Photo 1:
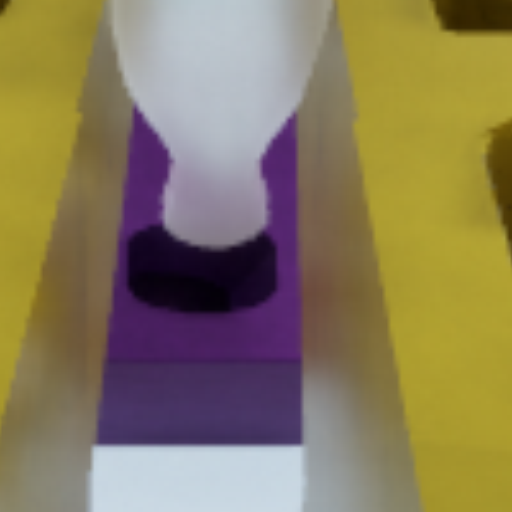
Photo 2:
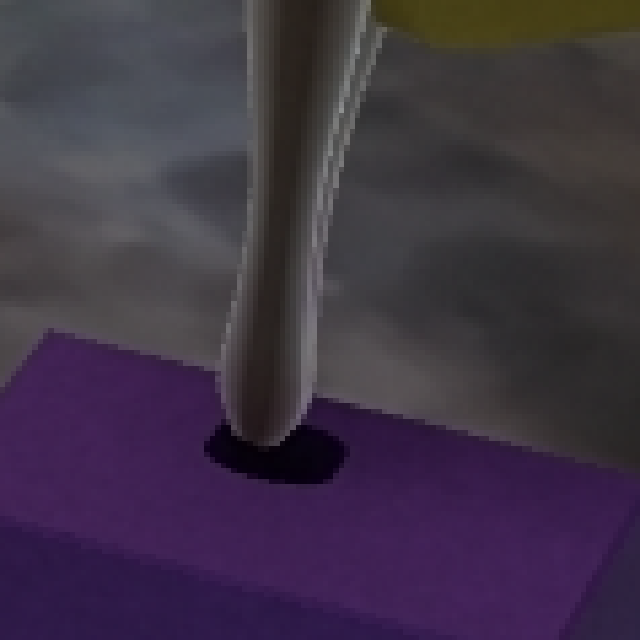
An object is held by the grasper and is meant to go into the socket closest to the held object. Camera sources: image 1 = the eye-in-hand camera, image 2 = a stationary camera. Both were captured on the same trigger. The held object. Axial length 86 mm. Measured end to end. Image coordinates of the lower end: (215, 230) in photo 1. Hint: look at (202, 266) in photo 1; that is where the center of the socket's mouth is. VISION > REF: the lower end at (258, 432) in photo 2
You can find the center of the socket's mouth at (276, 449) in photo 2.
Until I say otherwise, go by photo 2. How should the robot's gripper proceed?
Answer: Tilt the object's back end 10° to the left and 5° away from the viewer, pivoting on its lower end. Shift the object 0.14 cm away from the viewer. Then push it straight in.
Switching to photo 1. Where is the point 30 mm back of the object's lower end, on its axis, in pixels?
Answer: (216, 87)
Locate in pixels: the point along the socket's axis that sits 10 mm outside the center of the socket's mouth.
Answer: (234, 228)
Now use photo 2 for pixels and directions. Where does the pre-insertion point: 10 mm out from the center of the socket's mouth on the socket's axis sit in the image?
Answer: (266, 332)
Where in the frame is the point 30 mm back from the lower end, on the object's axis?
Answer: (310, 70)
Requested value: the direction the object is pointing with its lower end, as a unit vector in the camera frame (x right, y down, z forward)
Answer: [-0.14, 0.65, 0.75]
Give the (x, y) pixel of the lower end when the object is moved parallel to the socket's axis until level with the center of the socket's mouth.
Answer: (261, 464)
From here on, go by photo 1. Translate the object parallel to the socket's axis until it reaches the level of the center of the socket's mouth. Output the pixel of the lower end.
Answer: (206, 240)
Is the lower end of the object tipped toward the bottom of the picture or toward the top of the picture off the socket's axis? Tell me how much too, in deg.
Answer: Up, 1°
